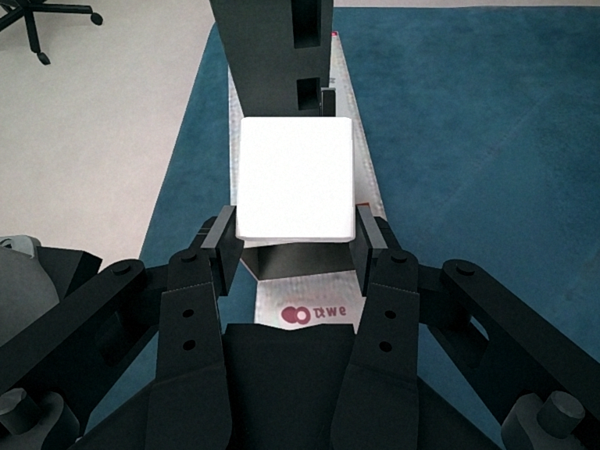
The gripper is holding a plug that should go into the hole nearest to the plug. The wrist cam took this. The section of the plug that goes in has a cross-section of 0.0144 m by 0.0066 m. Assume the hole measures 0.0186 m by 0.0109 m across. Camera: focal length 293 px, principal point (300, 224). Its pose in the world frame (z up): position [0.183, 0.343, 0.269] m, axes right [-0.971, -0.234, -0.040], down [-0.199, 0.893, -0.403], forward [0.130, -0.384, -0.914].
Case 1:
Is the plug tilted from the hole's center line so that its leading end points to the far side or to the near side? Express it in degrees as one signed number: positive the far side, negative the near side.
-15.6
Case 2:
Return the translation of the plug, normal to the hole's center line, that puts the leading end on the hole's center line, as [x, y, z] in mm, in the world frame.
[8.1, 2.8, -1.3]
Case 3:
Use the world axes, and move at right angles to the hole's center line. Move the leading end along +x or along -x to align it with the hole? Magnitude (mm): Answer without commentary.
+x, 8 mm
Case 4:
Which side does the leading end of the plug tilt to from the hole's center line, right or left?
right
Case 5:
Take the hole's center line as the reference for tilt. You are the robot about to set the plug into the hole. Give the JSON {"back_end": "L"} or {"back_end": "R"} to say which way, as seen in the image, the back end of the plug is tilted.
{"back_end": "L"}
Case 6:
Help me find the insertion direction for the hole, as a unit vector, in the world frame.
[0.33, -0.94, 0.00]
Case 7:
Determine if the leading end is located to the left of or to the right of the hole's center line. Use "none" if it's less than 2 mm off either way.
right
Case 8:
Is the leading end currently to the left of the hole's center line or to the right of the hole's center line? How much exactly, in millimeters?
right, 9 mm
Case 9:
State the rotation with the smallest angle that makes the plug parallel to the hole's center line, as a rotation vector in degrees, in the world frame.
[16, 6, 7]
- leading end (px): (327, 95)
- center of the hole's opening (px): (308, 94)
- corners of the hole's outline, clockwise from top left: (296, 79), (320, 76), (319, 108), (298, 110)
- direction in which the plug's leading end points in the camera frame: [0.01, -0.99, 0.12]
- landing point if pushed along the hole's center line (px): (326, 90)
